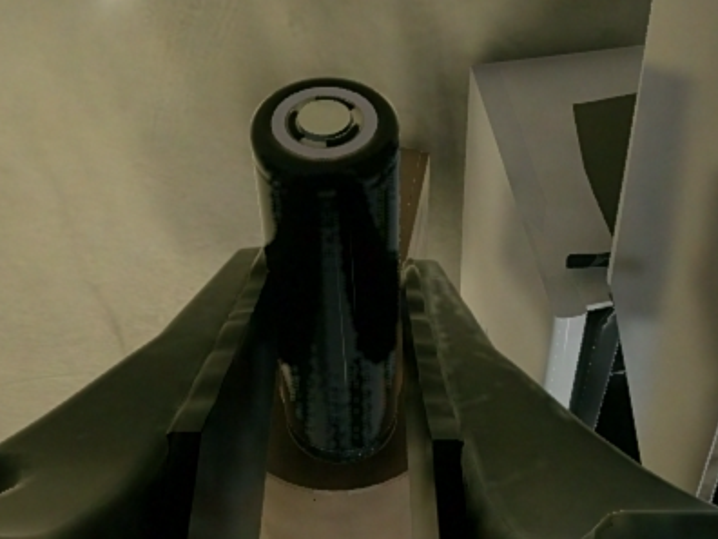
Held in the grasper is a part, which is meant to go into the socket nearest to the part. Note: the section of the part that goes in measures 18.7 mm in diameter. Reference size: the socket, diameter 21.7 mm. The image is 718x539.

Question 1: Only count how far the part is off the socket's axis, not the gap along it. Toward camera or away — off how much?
9 mm toward the camera.
